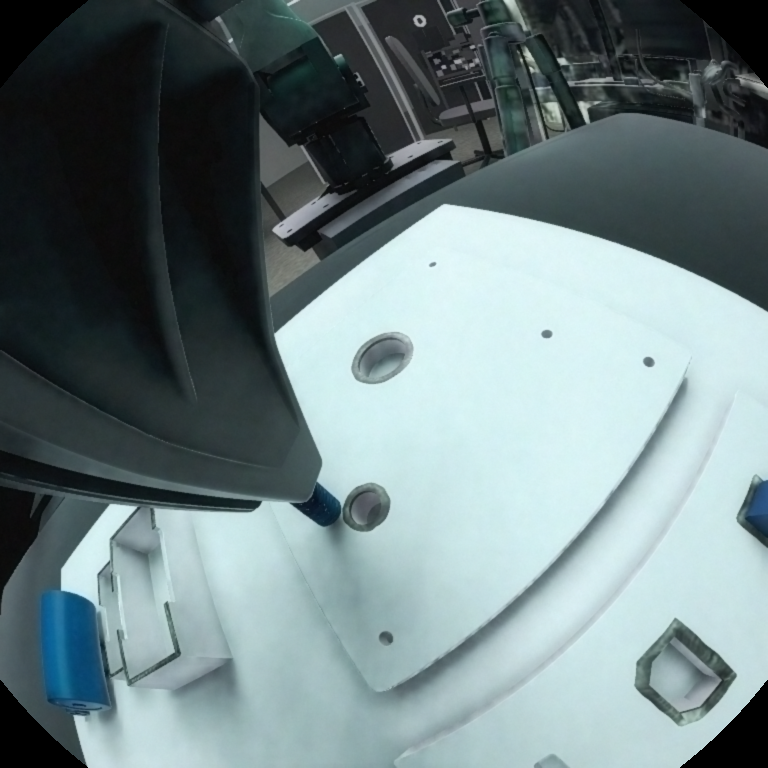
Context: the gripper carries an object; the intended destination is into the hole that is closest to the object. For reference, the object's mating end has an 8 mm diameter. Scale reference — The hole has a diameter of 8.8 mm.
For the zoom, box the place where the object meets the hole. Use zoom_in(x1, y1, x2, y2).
zoom_in(260, 440, 410, 590)
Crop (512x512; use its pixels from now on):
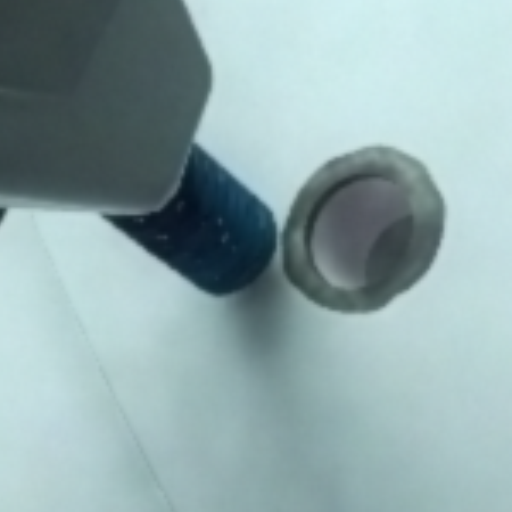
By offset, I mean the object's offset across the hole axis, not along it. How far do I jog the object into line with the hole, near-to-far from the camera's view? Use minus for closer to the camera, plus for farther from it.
-6.5 mm
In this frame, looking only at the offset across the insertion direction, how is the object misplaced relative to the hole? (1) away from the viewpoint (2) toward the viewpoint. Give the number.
1
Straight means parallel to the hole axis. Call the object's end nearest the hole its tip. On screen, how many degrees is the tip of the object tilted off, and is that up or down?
7°, down
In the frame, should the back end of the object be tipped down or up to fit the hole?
down
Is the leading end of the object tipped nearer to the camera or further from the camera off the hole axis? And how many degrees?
Nearer, 5 degrees
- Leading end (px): [234, 248]
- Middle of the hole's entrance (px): [357, 230]
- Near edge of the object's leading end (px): [271, 270]
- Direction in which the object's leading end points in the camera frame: [0.41, 0.68, 0.60]
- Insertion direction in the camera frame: [0.41, 0.58, 0.70]
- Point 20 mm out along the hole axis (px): [202, 130]
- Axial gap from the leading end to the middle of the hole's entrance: 3.1 mm
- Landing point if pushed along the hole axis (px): [256, 260]
